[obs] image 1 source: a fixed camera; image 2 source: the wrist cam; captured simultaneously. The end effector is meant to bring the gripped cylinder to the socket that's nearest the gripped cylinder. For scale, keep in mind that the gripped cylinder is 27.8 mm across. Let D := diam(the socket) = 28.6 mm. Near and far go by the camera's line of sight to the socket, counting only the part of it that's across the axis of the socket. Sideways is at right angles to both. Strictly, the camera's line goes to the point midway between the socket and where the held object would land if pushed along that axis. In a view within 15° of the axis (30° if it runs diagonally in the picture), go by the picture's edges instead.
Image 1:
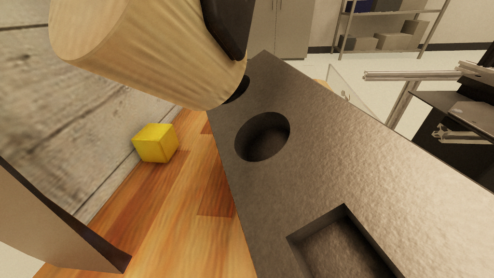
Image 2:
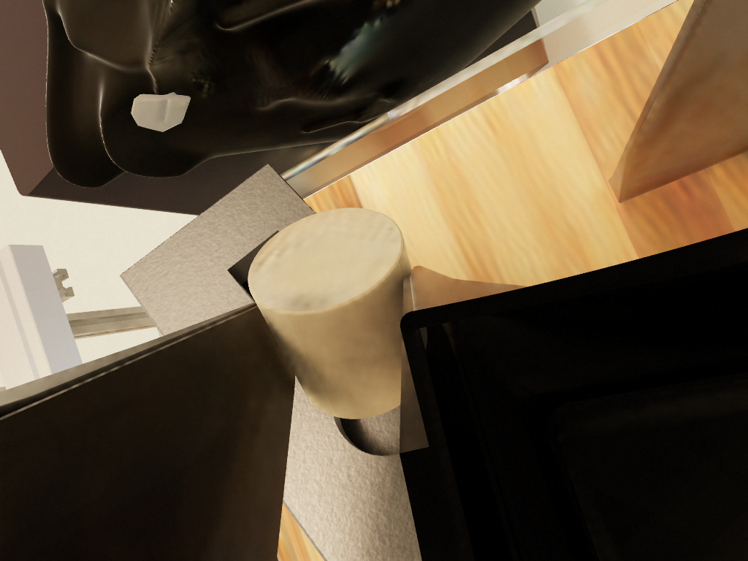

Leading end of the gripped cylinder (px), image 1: (206, 67)
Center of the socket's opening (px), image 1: (260, 134)
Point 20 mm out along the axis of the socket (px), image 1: (239, 105)
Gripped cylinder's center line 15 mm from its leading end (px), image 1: (166, 36)
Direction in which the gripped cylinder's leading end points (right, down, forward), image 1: [0.41, 0.11, 0.91]
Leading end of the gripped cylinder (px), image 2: (366, 362)
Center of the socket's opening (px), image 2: (382, 401)
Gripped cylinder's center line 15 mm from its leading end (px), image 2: (346, 312)
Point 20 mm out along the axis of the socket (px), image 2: (377, 390)
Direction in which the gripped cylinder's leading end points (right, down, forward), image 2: [0.24, 0.73, 0.64]
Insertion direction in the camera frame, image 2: [0.09, 0.35, 0.93]
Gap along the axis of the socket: 40 mm
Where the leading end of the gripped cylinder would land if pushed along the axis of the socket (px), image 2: (380, 391)
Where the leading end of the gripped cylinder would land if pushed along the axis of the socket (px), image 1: (260, 139)
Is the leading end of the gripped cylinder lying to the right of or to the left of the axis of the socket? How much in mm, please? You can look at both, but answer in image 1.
Left, 1 mm
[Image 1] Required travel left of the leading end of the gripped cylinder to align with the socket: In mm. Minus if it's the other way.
-1
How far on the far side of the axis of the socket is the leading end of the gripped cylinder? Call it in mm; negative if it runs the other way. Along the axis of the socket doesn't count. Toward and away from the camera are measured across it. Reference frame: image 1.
-2
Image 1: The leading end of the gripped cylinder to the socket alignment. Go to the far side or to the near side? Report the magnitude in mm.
Far side, 2 mm
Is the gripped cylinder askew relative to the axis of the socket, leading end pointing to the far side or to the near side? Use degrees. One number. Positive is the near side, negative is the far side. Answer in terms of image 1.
-27
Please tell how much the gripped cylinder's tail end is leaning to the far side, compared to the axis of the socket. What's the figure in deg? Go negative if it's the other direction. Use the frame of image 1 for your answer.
-27
